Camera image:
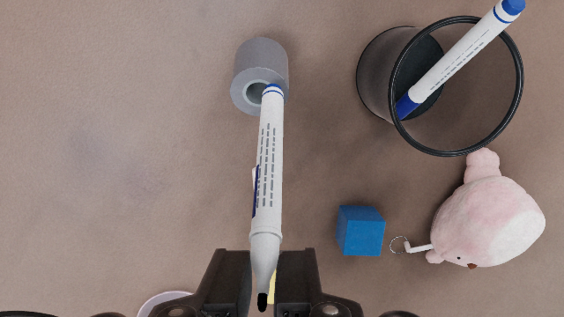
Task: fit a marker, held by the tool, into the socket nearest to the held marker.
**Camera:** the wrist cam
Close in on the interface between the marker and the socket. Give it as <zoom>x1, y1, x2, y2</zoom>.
<zoom>210, 30, 340, 160</zoom>
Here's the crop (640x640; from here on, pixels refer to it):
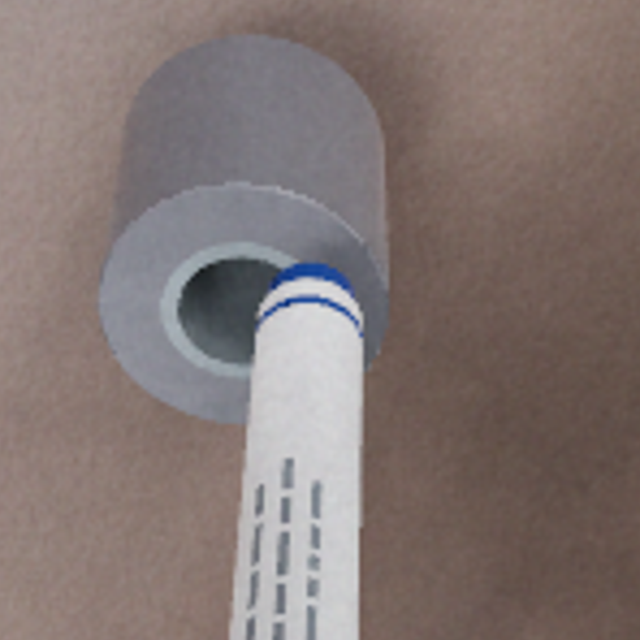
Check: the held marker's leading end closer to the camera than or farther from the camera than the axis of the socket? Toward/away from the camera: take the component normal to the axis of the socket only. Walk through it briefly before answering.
Leading end at [311, 295], socket at [243, 312]
Gap along the axis ≈ 10.8 mm
Pushed straight in, it lands at [312, 248]
Its miss has a component of 67.4 px closer to the camera
Scale that way ≈ 6.16 px/mm
Offset = 67.4 / 6.16 = 10.9 mm
Answer: closer
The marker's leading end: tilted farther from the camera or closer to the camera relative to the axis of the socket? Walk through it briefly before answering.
If it were straight, the marker would be seen about 35° from end-on
It's seen about 38° from end-on
Its back end leans 38 - 35 = 3° farther from the camera, so its leading end points closer to the camera
Answer: closer
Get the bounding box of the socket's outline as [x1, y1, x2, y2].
[177, 257, 308, 365]
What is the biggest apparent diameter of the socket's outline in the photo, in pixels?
131 px
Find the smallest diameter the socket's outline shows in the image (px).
108 px
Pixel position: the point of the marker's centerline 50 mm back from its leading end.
[297, 574]
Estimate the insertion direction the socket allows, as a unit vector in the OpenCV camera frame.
[0.00, -0.71, 0.71]
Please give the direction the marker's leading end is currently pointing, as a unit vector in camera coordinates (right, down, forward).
[0.02, -0.74, 0.67]
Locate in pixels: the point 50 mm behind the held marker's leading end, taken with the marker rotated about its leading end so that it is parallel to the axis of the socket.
[306, 557]
